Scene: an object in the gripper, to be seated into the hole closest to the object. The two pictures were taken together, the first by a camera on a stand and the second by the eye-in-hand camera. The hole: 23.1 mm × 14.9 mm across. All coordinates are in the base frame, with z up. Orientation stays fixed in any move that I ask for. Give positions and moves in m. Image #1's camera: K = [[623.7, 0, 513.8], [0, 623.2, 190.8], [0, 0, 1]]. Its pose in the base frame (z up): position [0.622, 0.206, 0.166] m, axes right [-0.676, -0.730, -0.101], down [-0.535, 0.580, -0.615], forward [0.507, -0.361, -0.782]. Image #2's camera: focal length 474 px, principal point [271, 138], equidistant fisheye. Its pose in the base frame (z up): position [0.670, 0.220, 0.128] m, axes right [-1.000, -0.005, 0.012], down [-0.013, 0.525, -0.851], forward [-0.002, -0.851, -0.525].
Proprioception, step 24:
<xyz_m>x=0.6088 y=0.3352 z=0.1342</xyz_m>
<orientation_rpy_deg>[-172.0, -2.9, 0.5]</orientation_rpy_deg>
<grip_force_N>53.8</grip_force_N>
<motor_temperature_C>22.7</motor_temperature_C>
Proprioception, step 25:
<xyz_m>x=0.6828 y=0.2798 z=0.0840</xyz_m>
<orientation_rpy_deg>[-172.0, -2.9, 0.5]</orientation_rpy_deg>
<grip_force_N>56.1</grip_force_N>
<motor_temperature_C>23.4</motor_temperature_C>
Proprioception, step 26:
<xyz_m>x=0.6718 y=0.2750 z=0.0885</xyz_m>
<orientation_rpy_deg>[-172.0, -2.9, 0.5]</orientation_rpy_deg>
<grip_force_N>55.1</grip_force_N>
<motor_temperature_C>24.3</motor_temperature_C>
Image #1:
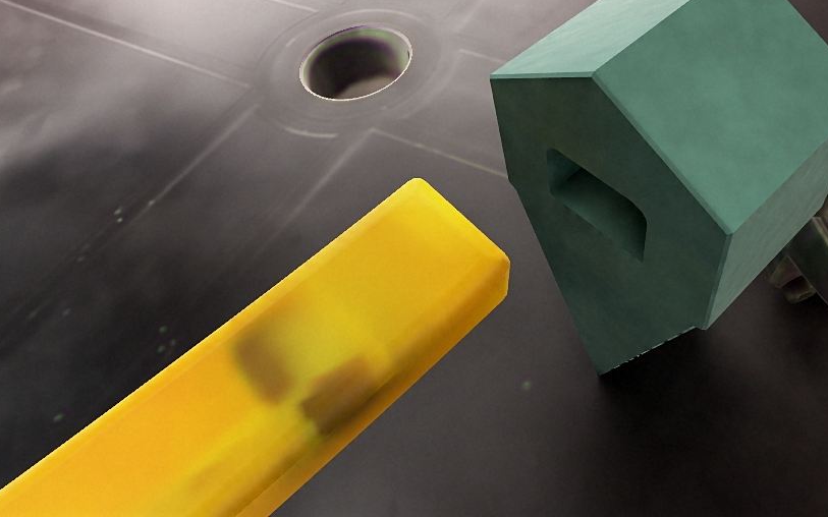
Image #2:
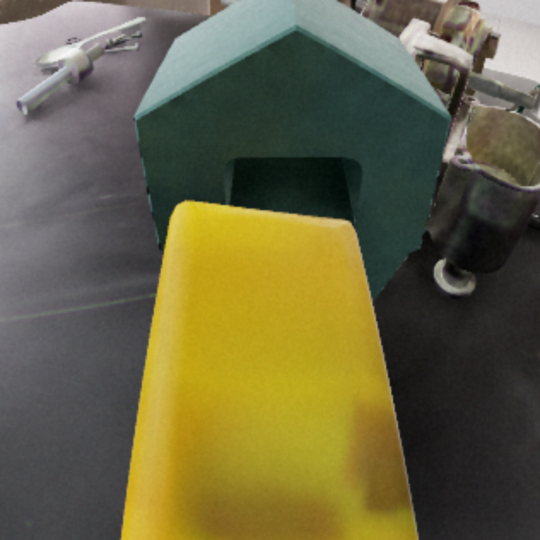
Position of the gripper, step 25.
x=0.6828 y=0.2798 z=0.0840

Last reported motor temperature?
24.3 C

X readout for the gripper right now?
0.6718
